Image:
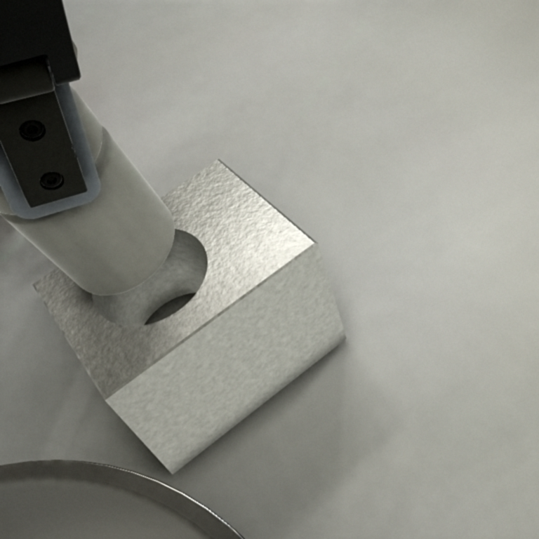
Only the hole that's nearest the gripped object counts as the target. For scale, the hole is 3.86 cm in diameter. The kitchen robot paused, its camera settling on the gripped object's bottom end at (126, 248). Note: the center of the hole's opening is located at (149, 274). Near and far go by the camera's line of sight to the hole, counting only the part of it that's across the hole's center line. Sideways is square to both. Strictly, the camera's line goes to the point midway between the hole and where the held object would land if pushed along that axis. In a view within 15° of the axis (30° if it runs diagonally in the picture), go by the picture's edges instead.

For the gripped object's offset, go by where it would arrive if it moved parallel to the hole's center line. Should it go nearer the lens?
Yes

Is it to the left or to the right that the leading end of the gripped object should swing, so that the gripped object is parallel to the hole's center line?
left

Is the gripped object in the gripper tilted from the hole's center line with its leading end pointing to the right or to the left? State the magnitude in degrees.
7.9° right
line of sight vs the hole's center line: 45.2°
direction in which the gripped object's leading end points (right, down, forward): [0.36, 0.53, 0.77]
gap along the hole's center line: 4.1 mm
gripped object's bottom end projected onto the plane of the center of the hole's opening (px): (131, 256)
